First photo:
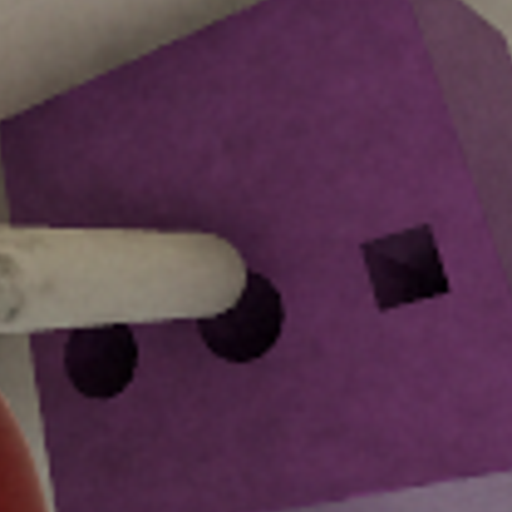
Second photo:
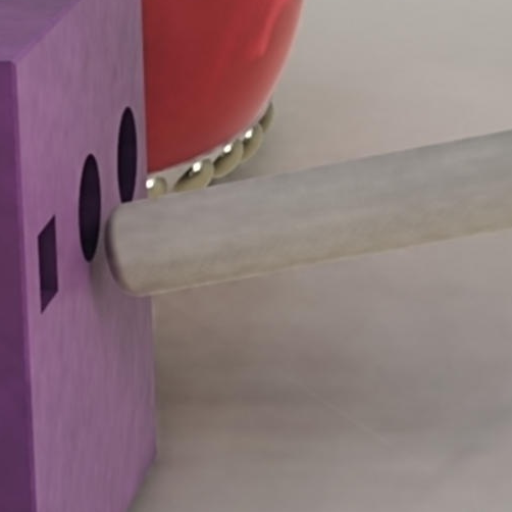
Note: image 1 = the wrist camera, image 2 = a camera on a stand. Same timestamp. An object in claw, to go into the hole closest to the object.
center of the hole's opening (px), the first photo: [239, 315]
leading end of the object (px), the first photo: [211, 274]
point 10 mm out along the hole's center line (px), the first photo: [208, 305]
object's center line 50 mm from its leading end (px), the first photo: [64, 277]
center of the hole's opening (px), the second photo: [89, 207]
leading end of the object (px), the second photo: [115, 252]
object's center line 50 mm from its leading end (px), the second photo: [448, 190]
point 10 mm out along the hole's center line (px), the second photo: [158, 209]
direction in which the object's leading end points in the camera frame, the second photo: [-0.95, 0.17, 0.27]
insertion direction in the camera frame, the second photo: [-0.99, -0.02, 0.16]
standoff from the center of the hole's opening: 3 mm
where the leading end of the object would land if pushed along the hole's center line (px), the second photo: [94, 252]
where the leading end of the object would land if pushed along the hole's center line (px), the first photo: [220, 277]
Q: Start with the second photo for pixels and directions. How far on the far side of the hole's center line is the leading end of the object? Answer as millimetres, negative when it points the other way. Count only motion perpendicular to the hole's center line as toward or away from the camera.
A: 4
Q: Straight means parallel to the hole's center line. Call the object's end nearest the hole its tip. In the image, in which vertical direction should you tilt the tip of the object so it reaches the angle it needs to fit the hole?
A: Up
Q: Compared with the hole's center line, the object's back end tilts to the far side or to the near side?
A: near side
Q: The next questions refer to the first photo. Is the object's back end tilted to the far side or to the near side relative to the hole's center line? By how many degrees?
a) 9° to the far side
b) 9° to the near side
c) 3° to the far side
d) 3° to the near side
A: b
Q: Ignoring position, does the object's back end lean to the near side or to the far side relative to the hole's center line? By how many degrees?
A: near side, 9°
